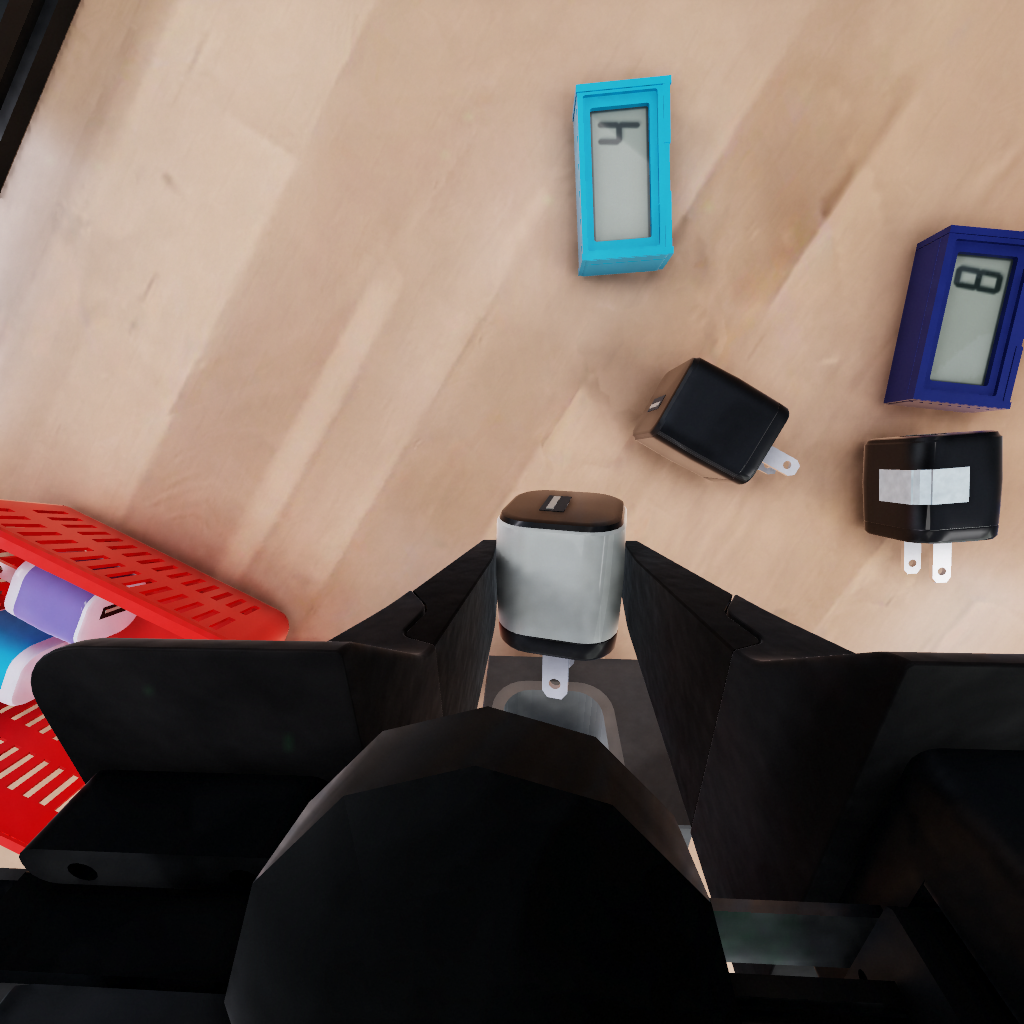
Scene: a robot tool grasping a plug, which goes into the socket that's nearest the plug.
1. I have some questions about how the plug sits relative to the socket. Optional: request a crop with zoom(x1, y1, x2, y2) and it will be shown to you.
zoom(330, 420, 870, 960)
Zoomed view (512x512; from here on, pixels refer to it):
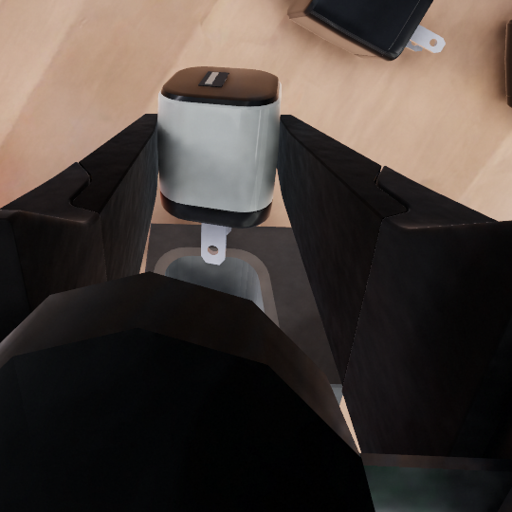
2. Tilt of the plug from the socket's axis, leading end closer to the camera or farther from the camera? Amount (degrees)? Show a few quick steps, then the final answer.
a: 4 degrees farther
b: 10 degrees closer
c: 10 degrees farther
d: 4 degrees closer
If it were straight, the plug would be seen about 43° from end-on
It's seen about 53° from end-on
Its rear end leans 53 - 43 = 10° farther from the camera, so its leading end points closer to the camera
So: b
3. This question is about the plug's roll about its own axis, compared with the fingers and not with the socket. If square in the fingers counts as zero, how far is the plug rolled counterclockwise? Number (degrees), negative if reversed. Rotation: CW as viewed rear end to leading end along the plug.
-13
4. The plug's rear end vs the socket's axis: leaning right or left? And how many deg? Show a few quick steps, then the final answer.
Leading end at [216, 247]
30 mm back along its center line: [220, 149]
If it were straight, that would be at [221, 160]
The difference has a component of 2.5 px left
At about 3.94 px/mm, that's 2.5 / 3.94 = 0.6 mm
Its rear end leans asin(0.6 / 30) = 1° that way, so its leading end points right
So: 1 degree left
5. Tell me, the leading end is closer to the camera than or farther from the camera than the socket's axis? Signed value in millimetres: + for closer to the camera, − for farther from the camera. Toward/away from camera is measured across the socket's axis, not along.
5.5
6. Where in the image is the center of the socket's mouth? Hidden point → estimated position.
[212, 297]
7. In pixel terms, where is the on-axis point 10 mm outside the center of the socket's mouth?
[213, 275]
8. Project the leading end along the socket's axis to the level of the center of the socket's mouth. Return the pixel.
[213, 313]
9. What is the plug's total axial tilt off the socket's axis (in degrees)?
10
